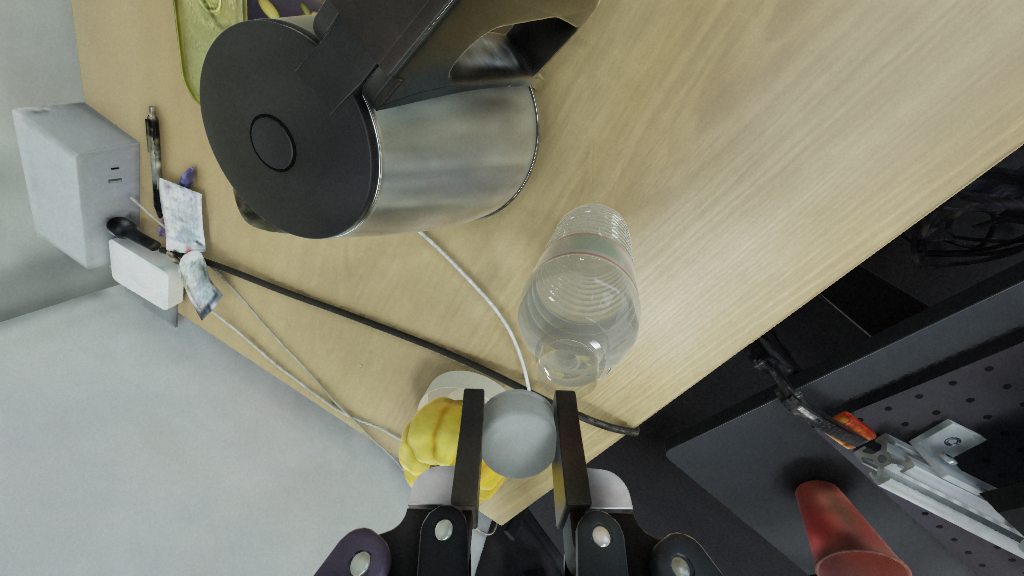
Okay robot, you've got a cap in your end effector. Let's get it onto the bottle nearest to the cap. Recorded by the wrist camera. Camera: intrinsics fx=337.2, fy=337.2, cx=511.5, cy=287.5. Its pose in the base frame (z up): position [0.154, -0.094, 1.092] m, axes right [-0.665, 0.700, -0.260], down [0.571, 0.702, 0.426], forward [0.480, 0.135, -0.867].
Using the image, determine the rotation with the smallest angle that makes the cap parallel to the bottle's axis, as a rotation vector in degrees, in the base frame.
[3, 19, 0]
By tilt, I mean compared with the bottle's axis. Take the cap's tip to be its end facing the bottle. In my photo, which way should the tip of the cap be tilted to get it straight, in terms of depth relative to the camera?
Toward the camera
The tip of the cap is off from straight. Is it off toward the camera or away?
away
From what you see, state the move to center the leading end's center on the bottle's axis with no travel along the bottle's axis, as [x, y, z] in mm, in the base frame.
[-16.0, 5.2, 0.0]
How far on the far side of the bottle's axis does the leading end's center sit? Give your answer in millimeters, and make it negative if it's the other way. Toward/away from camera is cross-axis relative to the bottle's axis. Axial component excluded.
10.0
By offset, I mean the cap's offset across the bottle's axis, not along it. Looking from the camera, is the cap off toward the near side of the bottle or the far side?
Far side
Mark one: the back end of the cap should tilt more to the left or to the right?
left
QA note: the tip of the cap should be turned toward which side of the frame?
Right
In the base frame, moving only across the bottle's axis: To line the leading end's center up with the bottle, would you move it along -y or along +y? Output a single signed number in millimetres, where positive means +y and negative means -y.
5.2
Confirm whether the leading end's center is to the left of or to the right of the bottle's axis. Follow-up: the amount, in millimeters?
Left, 13.5 mm
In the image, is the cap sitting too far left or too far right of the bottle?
Left
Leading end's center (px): (517, 424)
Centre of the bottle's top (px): (568, 364)
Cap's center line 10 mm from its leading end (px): (518, 442)
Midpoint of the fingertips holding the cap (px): (518, 404)
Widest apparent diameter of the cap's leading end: 79 px
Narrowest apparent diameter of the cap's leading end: 68 px
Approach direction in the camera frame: [0.26, -0.43, 0.87]
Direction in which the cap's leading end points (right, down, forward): [-0.01, -0.25, 0.97]
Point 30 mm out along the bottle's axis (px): (558, 417)
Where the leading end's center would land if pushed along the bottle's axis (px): (533, 372)
